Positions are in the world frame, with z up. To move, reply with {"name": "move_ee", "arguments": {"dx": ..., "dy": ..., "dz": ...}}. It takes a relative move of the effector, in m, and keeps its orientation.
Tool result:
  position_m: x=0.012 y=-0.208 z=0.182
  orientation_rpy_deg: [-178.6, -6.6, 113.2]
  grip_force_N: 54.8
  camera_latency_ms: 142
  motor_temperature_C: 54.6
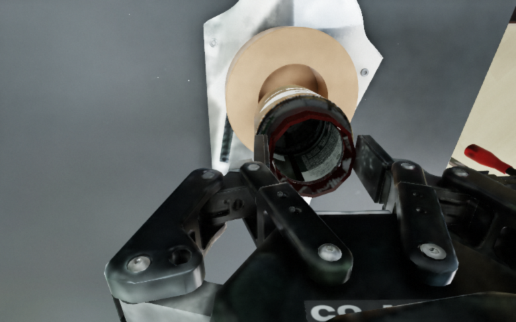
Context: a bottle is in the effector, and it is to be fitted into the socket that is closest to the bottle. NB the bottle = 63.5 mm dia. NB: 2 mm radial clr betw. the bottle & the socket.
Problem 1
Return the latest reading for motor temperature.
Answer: 54.6 C
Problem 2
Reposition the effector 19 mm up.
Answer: {"name": "move_ee", "arguments": {"dx": 0.000, "dy": 0.000, "dz": 0.019}}
